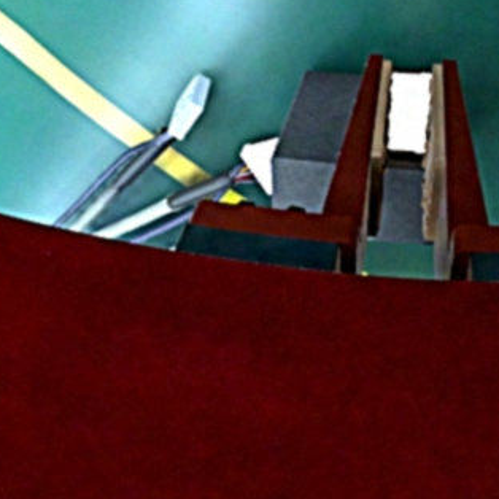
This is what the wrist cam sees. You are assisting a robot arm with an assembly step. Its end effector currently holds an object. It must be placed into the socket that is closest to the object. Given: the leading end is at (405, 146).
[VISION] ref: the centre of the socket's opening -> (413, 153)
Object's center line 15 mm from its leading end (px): (409, 96)
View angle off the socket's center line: 57.0°
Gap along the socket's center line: 0.07 cm
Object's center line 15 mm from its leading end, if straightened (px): (409, 94)
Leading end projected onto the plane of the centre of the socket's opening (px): (405, 148)
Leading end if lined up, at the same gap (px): (413, 151)

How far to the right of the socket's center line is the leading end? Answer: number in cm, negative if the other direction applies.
-0.21

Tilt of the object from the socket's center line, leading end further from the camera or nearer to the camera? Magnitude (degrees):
3.9° further

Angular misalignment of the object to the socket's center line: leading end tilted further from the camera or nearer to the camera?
Further

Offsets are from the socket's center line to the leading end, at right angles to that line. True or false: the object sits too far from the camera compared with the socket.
True

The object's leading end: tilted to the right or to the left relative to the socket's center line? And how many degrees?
0.3° left

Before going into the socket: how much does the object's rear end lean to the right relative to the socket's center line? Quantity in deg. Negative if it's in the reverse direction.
0.3
